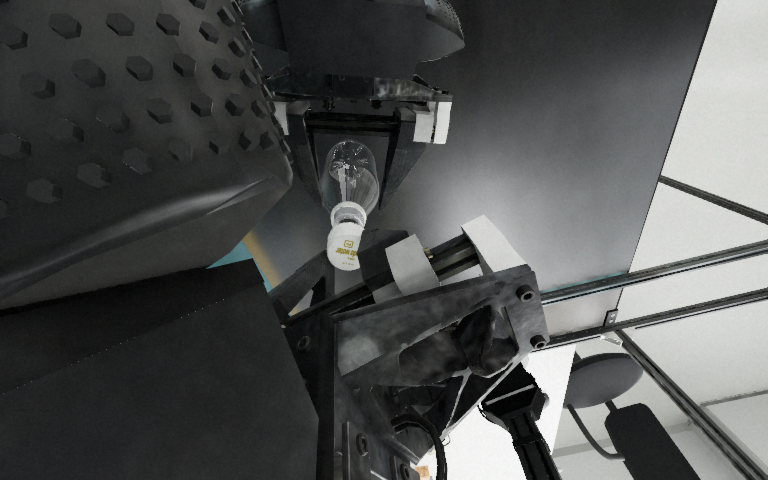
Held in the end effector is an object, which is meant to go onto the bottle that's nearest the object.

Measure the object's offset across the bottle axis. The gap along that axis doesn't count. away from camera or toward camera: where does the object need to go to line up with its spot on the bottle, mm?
away from camera, 7.3 mm
